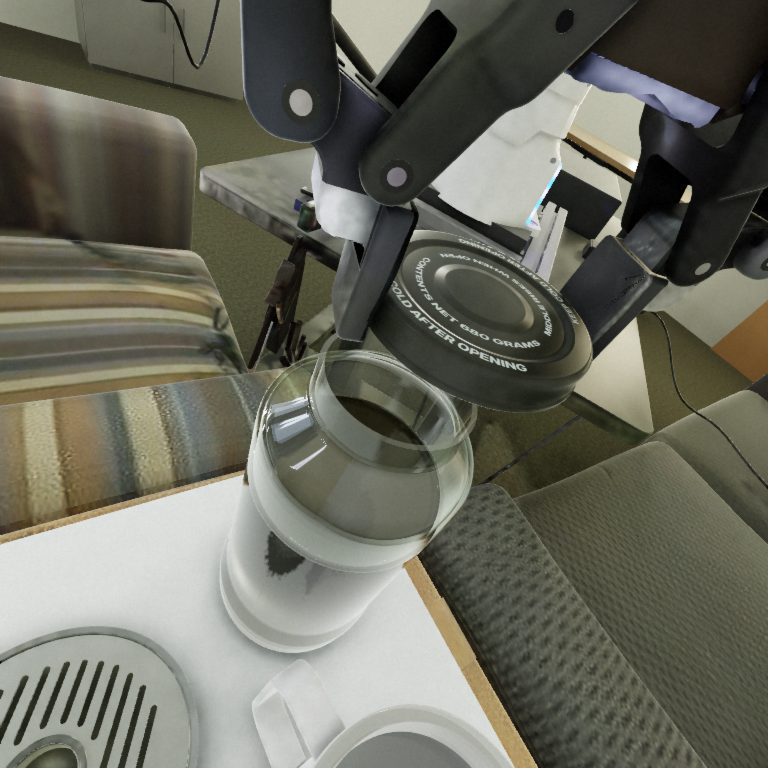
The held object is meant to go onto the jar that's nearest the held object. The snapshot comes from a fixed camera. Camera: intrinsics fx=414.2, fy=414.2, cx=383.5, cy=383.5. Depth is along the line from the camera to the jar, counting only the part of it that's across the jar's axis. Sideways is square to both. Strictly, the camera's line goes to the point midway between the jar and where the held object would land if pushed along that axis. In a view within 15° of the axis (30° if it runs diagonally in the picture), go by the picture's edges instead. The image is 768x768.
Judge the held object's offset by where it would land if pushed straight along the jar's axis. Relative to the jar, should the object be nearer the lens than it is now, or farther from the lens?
Farther

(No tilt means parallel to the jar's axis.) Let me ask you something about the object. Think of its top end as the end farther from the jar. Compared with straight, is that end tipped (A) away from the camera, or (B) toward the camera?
B

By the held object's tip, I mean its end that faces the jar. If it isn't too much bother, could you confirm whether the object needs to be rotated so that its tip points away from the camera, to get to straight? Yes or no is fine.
No
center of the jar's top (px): (401, 379)
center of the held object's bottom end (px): (469, 321)
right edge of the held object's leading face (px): (574, 378)
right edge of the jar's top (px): (476, 423)
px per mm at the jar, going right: 2.8
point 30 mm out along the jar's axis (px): (438, 313)
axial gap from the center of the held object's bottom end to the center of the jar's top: 35.3 mm
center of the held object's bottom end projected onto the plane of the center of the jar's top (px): (420, 400)
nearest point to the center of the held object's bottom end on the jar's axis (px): (445, 299)
